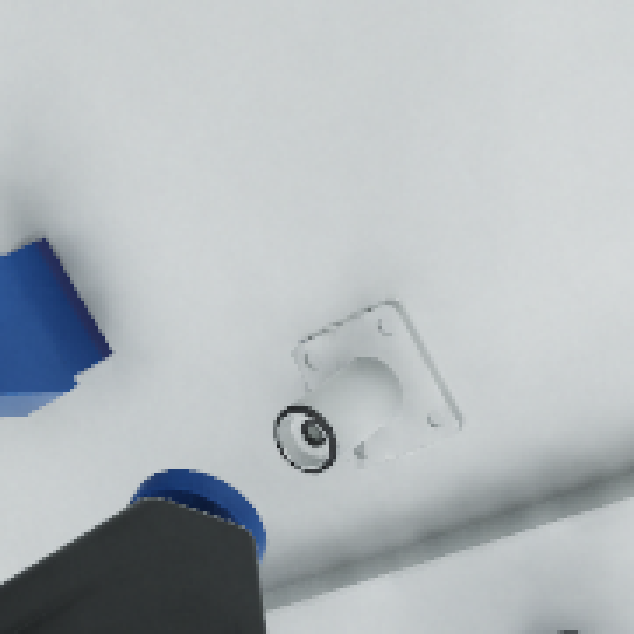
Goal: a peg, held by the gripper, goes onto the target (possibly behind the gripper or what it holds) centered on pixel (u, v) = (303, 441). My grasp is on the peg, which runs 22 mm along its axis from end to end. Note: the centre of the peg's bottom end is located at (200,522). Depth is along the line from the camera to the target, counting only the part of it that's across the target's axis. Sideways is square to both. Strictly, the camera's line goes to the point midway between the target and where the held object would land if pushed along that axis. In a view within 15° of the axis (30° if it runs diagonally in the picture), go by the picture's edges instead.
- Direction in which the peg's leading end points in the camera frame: [0.31, -0.54, 0.79]

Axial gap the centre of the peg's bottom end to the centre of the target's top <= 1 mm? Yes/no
No
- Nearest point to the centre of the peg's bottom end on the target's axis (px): (197,520)
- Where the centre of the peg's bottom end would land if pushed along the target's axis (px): (306,443)

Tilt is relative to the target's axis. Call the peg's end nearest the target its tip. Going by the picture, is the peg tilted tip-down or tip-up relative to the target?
tip-up
